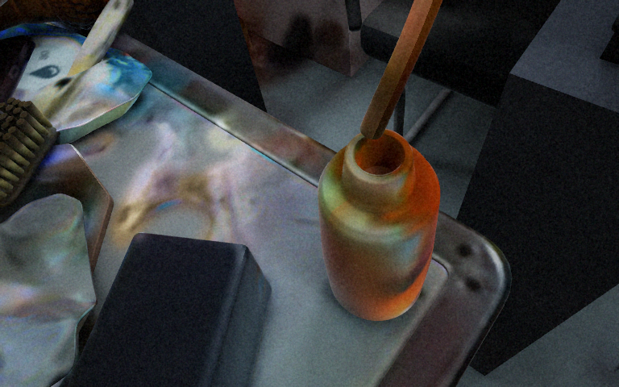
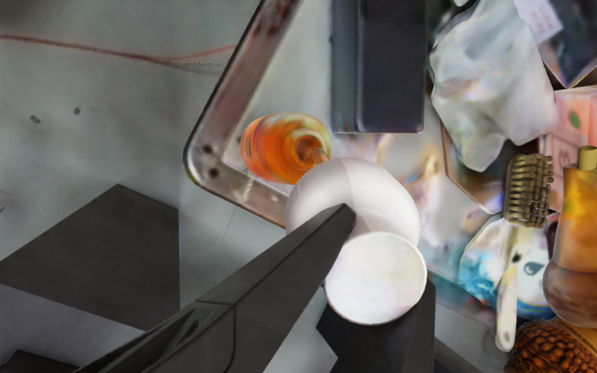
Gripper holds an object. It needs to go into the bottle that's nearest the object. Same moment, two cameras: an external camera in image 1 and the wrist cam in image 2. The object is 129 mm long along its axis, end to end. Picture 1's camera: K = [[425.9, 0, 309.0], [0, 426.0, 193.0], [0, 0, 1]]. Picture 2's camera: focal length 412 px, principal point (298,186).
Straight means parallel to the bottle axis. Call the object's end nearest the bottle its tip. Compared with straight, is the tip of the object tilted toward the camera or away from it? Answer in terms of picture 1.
The tip is tilted 9° toward the camera.

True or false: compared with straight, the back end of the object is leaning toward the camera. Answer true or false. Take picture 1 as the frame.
false

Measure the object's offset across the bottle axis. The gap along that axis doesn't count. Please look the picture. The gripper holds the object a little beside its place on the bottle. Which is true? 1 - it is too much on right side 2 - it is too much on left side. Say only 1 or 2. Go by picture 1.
2

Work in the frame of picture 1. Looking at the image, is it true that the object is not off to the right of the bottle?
Yes

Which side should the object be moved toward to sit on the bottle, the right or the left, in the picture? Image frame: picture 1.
right

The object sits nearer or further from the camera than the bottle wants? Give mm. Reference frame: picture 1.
Further, 2 mm.

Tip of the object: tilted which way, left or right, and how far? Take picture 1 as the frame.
14° to the left
